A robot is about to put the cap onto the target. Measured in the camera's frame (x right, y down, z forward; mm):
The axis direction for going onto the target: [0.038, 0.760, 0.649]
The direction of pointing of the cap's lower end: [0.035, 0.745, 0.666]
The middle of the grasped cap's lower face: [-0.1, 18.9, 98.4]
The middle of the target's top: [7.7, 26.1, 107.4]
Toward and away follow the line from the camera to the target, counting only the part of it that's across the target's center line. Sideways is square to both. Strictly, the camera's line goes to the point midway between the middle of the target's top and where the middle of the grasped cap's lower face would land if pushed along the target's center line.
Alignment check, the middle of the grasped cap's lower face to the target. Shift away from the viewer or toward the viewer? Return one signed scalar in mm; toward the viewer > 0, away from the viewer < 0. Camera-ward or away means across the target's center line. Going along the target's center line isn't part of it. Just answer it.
-2.3
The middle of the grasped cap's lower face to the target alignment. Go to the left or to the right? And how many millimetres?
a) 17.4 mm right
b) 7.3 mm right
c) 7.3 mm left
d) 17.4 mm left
b
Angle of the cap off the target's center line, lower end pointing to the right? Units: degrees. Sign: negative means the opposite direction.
0
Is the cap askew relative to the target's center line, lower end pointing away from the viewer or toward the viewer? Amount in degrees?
1 degree away
